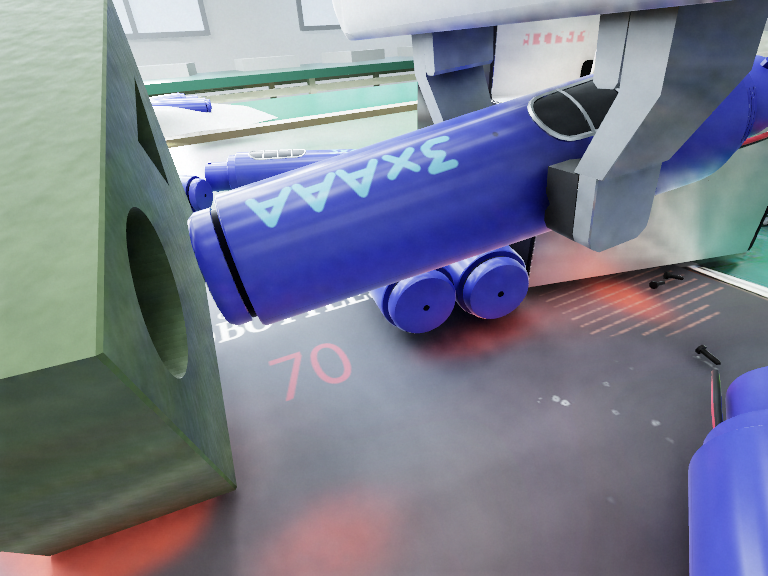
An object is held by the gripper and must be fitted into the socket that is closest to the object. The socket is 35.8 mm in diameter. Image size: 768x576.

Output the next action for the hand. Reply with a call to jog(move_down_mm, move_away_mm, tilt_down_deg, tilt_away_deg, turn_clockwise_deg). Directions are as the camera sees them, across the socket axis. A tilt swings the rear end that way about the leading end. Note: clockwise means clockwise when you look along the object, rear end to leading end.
jog(2.2, -7.8, 7, 2, 0)
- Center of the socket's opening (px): (161, 293)
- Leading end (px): (207, 273)
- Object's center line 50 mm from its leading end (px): (401, 209)
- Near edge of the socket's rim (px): (137, 300)
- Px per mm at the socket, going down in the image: 4.8
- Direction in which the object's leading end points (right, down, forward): [-0.91, 0.34, -0.23]
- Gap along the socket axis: 9 mm
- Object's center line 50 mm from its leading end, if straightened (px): (405, 232)
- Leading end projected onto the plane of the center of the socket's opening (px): (166, 282)
